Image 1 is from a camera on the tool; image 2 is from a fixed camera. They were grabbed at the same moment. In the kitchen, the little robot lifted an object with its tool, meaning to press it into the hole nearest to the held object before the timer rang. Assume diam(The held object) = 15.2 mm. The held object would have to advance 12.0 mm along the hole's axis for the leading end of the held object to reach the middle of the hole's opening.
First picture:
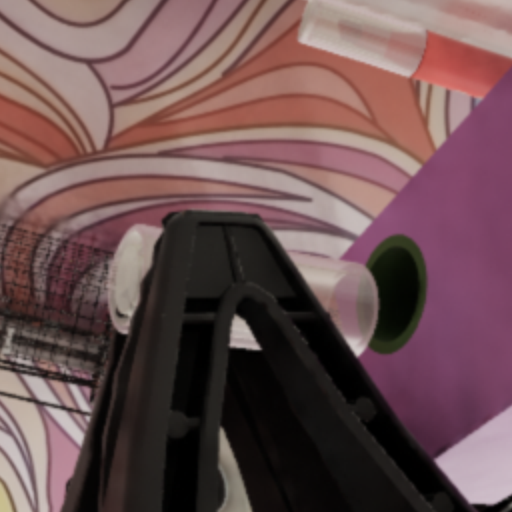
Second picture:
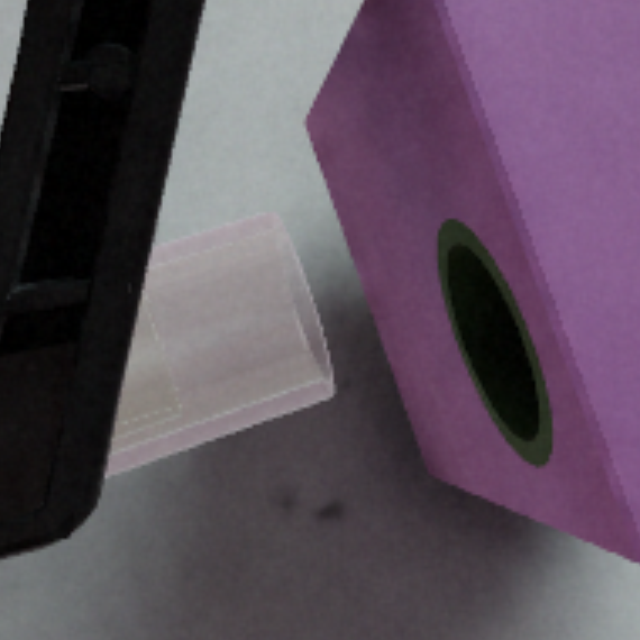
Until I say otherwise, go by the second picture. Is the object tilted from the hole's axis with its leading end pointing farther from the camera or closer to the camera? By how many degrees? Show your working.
If it were straight, the object would be seen about 83° from end-on
It's seen about 84° from end-on
Its rear end leans 84 - 83 = 1° farther from the camera, so its leading end points closer to the camera
Answer: 1° closer

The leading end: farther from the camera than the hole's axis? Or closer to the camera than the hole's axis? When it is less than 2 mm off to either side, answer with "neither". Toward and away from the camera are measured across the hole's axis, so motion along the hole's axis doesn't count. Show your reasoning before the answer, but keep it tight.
The second picture: leading end at (302, 303), hole at (490, 342)
The first picture: leading end at (350, 311), hole at (389, 294)
Let g be the gap along the axis, d the offset away from the second picture's camera, and s the offset downward in the second picture
s ≈ -8.0 mm
In the second picture it looks 12.5 mm out along the axis: 0.96 g + 0.27 d + 0.01 s = 12.5
In the first picture it looks 5.5 mm out along the axis: 0.83 g - 0.43 d + 0.36 s = 5.5
Solving: g = 12.0 mm, d = 3.8 mm
Answer: Farther

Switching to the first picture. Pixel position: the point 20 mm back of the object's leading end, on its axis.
(234, 294)

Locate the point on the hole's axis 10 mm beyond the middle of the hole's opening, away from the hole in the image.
(339, 285)

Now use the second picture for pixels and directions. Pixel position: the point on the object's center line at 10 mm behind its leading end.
(171, 347)

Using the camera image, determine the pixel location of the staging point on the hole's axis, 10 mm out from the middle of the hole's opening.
(369, 390)

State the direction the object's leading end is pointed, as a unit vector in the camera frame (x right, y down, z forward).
[0.89, -0.28, 0.35]

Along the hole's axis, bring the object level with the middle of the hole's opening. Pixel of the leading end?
(443, 252)

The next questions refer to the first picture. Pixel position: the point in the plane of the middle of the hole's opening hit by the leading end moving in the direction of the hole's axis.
(413, 322)

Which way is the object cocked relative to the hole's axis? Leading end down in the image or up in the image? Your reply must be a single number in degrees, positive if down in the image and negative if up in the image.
-1
